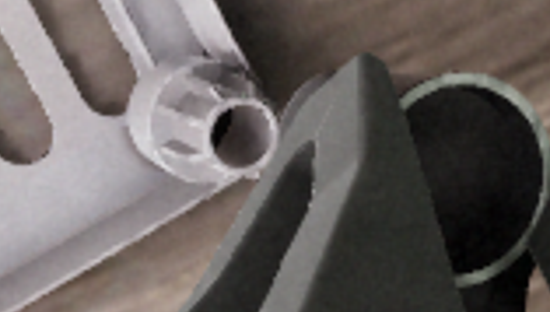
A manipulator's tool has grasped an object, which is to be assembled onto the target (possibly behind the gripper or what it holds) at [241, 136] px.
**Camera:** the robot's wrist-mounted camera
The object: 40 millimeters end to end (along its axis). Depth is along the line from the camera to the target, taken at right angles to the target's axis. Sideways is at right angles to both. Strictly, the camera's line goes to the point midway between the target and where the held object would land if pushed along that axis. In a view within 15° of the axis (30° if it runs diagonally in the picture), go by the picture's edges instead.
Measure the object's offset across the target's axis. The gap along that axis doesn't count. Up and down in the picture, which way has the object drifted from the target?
Up

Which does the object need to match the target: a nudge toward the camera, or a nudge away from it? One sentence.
It needs a nudge toward the camera.

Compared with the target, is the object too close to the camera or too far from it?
Too far
